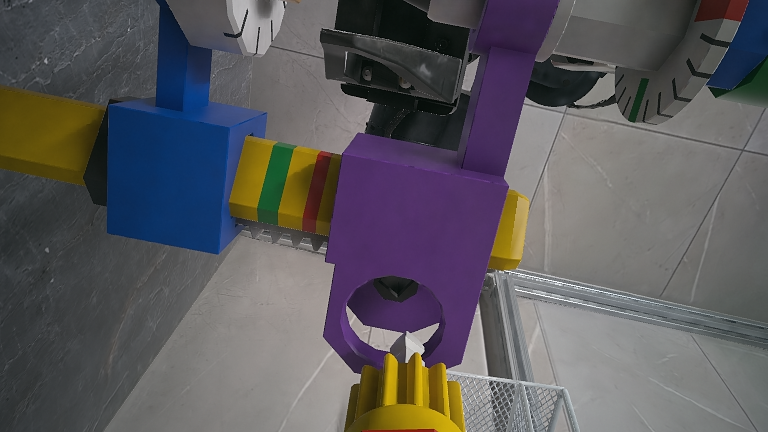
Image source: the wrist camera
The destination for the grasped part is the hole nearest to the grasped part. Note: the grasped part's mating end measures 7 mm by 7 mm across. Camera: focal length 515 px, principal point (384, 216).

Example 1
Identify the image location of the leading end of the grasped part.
(407, 339)
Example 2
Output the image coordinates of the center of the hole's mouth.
(396, 281)
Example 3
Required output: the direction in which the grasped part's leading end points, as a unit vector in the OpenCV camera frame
[0.05, -0.39, 0.92]
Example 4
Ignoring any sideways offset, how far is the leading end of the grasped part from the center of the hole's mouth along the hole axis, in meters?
0.030 m
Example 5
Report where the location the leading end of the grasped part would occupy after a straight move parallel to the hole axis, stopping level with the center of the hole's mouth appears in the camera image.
(409, 292)
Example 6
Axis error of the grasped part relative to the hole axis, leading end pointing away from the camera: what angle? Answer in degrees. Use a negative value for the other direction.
-5
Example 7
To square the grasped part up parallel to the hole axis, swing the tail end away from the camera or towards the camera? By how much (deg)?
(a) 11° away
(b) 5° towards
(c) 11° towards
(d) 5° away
b
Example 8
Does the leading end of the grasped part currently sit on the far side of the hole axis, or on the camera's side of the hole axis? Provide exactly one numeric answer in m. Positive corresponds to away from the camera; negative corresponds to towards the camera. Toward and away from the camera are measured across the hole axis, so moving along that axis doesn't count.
0.004
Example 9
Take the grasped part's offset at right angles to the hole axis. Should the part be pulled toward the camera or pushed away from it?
pulled
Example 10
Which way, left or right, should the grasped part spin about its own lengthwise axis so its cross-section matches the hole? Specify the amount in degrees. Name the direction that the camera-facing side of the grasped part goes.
Right, 1°
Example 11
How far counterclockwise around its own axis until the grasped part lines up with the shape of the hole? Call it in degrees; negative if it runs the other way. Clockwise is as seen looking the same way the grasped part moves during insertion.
-1
